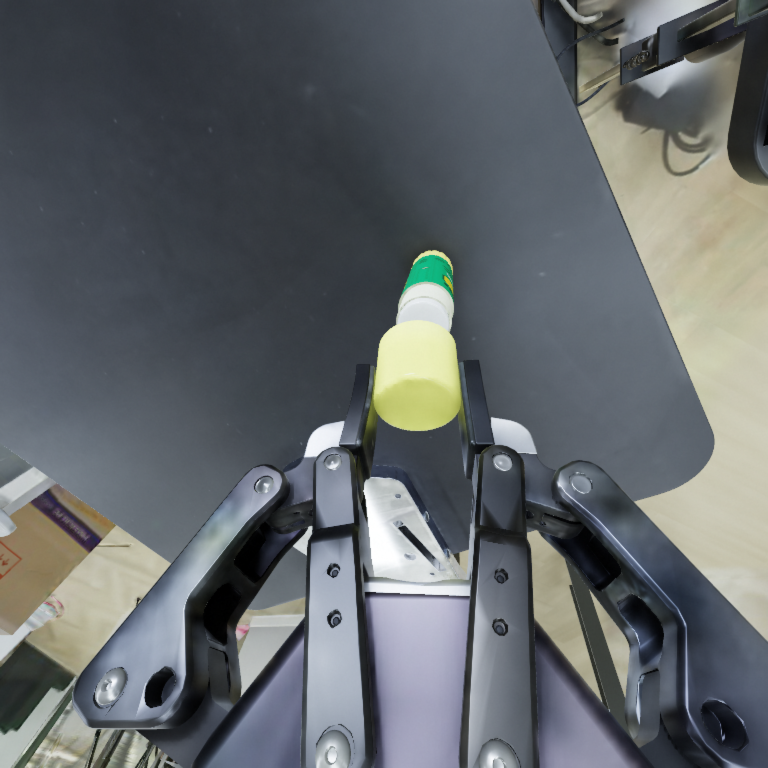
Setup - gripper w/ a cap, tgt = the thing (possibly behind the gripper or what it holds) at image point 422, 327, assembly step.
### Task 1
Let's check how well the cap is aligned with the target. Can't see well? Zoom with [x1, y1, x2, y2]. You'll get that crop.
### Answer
[320, 290, 490, 460]
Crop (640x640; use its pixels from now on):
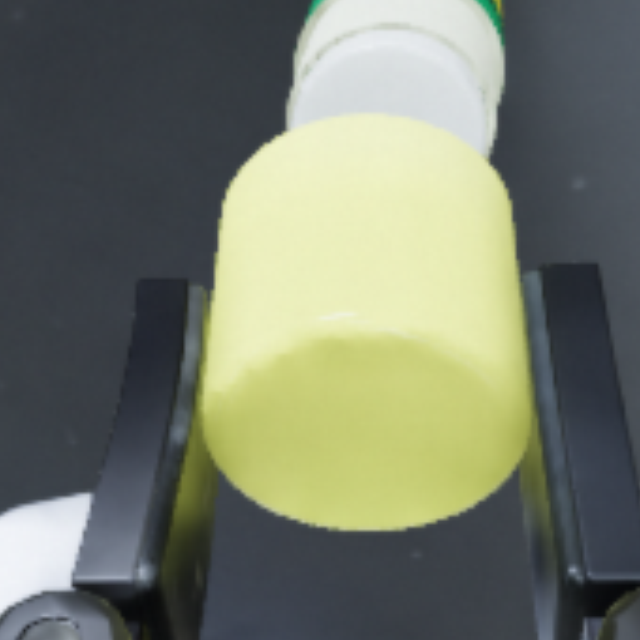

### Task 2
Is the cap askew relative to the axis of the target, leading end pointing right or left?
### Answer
left

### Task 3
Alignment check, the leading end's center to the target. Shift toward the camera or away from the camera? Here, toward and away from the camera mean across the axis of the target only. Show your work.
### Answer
Leading end at (365, 230), target at (386, 139)
Gap along the axis ≈ 29.9 mm
Pushed straight on, it lands at (382, 128)
Its miss has a component of 10.8 px toward the camera
Scale that way ≈ 7.47 px/mm
Offset = 10.8 / 7.47 = 1.4 mm
Final answer: away

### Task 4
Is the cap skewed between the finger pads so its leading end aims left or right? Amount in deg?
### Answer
right, 1°

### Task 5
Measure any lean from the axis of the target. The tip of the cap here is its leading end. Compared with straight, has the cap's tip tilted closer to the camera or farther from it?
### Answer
Closer to the camera.

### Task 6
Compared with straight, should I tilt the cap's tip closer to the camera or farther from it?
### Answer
Farther from the camera.

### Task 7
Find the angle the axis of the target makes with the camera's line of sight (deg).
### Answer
22°

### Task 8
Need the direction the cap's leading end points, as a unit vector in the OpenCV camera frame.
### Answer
[0.07, -0.73, 0.68]
